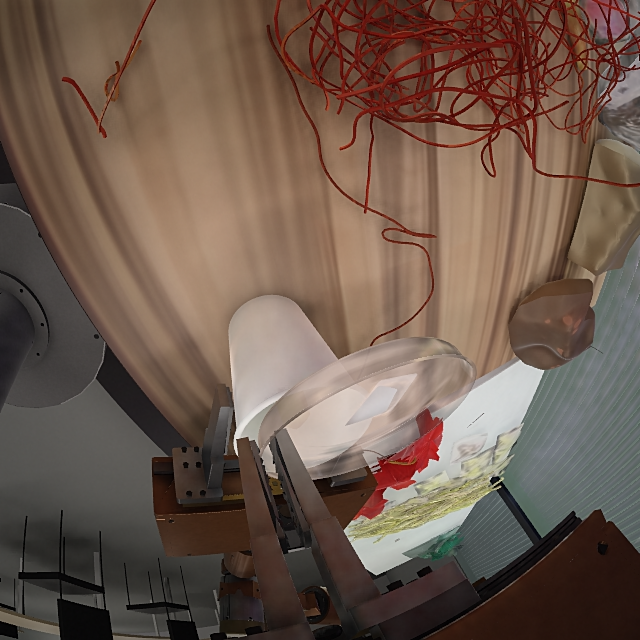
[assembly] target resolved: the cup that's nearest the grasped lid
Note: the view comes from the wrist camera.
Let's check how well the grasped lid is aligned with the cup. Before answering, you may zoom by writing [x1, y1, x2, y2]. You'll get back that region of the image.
[190, 130, 540, 480]
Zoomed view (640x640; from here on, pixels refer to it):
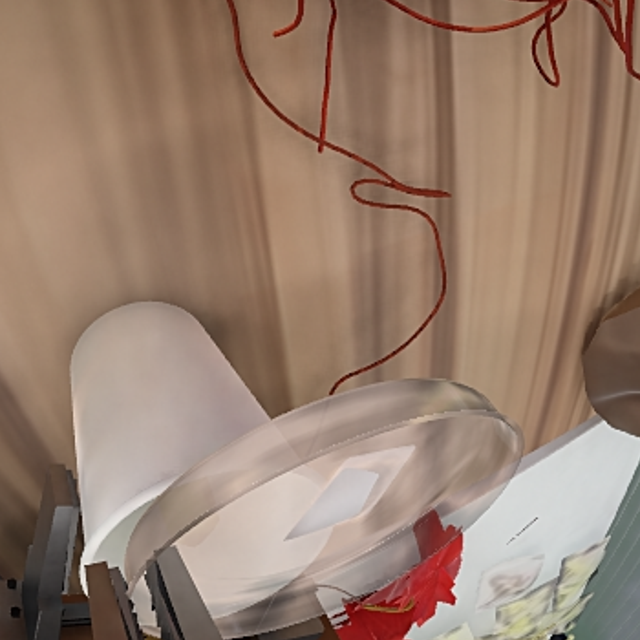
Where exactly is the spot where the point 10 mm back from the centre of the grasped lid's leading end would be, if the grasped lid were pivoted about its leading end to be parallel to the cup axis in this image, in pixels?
[337, 544]
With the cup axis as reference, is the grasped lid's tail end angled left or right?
Left
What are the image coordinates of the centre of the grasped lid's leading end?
[317, 510]
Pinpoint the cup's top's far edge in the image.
[248, 608]
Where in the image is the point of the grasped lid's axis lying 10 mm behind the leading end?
[336, 548]
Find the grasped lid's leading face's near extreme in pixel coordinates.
[291, 405]
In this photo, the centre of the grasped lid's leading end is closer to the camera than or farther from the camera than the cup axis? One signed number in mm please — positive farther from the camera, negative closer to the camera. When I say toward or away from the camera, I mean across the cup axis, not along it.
-22
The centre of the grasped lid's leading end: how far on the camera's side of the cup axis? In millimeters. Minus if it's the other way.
+22
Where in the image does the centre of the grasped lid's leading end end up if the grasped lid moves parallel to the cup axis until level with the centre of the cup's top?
[292, 466]
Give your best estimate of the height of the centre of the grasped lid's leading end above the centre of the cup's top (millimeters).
14 mm
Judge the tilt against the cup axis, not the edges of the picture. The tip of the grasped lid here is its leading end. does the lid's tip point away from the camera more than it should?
no
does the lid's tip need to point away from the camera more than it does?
yes
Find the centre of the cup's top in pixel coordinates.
[215, 558]
